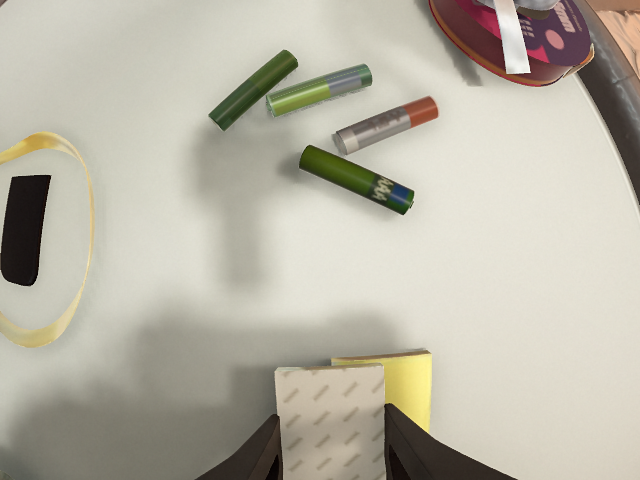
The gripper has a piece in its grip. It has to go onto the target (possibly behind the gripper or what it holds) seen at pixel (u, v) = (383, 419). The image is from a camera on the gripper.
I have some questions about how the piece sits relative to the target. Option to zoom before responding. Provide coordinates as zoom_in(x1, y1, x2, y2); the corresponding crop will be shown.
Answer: zoom_in(180, 170, 490, 480)
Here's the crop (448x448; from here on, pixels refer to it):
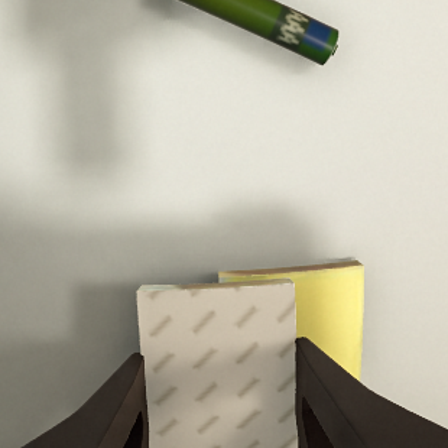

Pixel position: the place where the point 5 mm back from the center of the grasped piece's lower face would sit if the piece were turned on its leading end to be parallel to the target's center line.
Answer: (220,386)

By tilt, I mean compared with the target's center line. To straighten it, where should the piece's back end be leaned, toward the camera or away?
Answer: It should be leaned away from the camera.

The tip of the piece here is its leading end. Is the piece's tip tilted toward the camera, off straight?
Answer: No.

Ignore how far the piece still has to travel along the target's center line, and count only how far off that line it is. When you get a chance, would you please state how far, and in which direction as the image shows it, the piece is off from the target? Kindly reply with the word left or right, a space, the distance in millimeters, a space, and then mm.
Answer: left 19.1 mm

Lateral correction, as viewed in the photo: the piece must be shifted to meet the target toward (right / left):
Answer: Right

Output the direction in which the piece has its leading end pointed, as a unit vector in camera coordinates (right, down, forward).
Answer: [0.02, 0.21, 0.98]

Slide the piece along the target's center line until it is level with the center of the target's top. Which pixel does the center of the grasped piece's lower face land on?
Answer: (220,363)

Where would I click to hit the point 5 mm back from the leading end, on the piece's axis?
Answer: (220,384)

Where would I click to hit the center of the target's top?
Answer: (293,360)

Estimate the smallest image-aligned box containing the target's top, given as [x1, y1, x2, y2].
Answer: [218, 267, 364, 437]

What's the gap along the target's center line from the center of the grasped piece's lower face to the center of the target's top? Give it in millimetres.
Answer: 7.7 mm

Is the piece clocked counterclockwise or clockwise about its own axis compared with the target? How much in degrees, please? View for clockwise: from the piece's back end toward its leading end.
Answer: Counterclockwise, 0.5°

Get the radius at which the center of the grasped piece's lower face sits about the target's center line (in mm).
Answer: 19.4 mm
